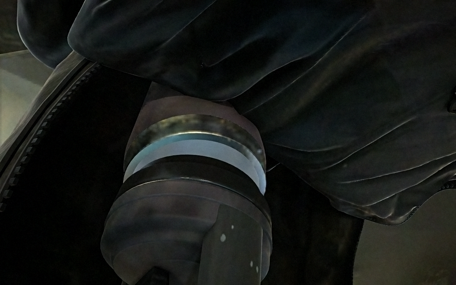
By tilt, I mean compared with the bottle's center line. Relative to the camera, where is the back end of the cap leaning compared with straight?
Away from the camera
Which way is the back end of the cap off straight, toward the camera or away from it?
Away from the camera, by 6°.
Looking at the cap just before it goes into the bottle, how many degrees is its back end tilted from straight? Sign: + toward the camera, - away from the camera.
-6°
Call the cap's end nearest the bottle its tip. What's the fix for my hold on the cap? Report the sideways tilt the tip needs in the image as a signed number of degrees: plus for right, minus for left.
-8°
